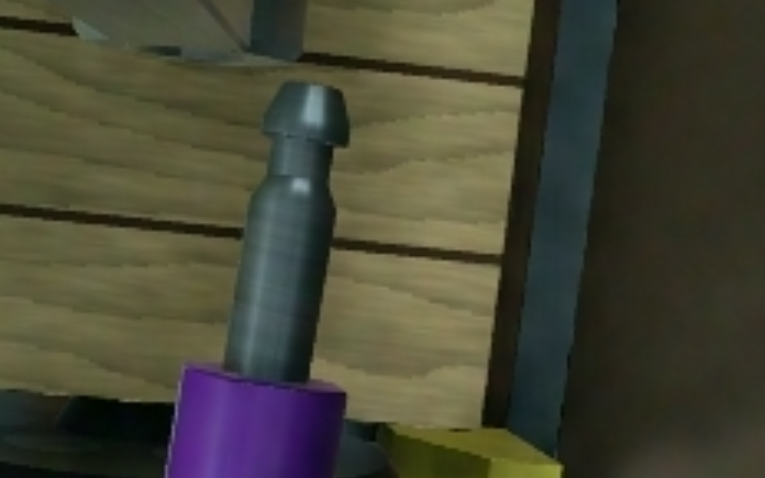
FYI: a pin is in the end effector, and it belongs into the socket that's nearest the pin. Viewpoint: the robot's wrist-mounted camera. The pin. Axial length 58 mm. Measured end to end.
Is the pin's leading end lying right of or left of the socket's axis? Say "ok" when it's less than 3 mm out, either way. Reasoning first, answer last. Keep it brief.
Leading end at [312, 85], socket at [186, 52]
Gap along the axis ≈ 1.2 mm
Pushed straight in, it lands at [314, 68]
Its miss has a component of 128.8 px right
Scale that way ≈ 15.15 px/mm
Offset = 128.8 / 15.15 = 8.5 mm
So: Right
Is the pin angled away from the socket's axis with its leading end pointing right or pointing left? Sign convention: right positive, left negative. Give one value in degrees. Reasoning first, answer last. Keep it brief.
Leading end at [312, 85]
20 mm back along its center line: [264, 379]
If it were straight, that would be at [280, 380]
The difference has a component of 17.2 px left
At about 14.58 px/mm, that's 17.2 / 14.58 = 1.2 mm
Its tail end leans asin(1.2 / 20) = 3° that way, so its leading end points right
So: 3
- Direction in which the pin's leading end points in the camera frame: [0.16, -0.98, -0.11]
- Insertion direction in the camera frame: [0.10, -0.98, -0.16]
